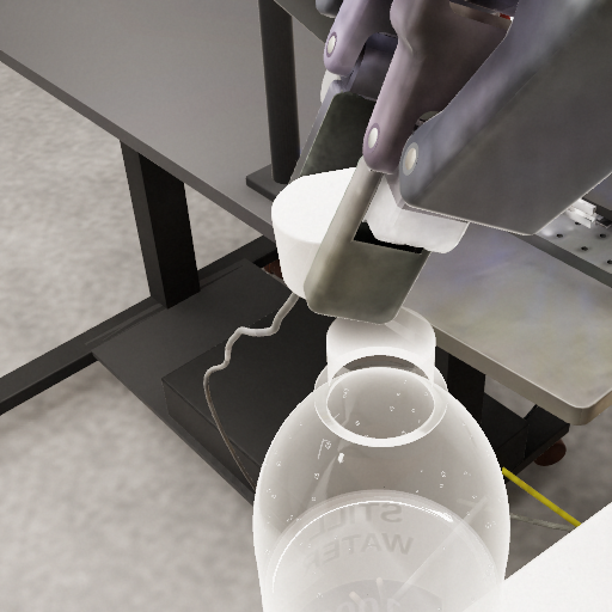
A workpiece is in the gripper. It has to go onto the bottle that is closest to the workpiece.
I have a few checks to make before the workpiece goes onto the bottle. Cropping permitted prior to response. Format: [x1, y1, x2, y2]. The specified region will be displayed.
[150, 160, 530, 540]
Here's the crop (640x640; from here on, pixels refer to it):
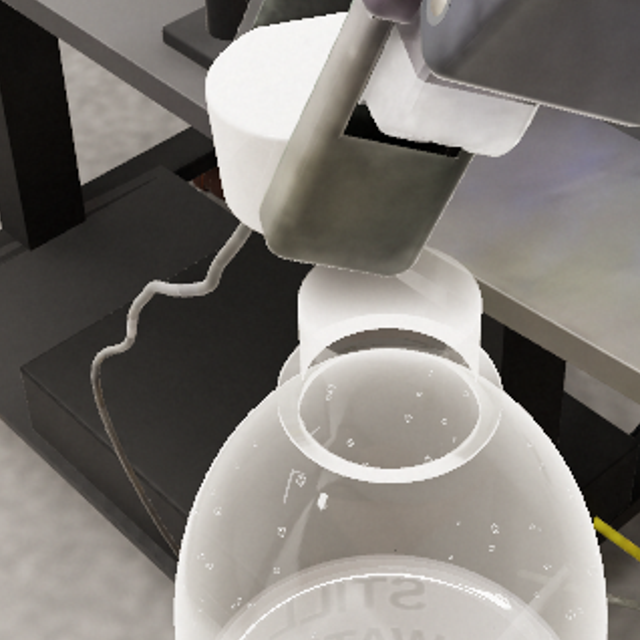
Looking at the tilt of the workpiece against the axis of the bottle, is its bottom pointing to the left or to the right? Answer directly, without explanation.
right
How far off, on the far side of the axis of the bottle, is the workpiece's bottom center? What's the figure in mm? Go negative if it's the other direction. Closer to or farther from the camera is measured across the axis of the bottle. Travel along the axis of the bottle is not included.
13
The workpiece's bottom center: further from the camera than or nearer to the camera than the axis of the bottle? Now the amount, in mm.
13 mm further
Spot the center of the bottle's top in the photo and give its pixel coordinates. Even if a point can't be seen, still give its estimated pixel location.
(389, 388)
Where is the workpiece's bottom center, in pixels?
(326, 173)
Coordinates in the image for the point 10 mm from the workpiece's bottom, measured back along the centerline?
(319, 117)
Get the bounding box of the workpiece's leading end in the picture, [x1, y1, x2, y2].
[223, 110, 431, 243]
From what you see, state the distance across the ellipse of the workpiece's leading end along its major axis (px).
210
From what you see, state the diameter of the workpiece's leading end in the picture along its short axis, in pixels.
131
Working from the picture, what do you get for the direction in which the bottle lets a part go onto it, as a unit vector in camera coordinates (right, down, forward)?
[0.05, 0.76, 0.65]
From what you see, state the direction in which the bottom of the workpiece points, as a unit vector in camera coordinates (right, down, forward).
[0.13, 0.75, 0.65]
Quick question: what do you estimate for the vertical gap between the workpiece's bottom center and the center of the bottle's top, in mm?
30
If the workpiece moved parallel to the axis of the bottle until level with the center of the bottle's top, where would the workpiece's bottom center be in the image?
(331, 328)
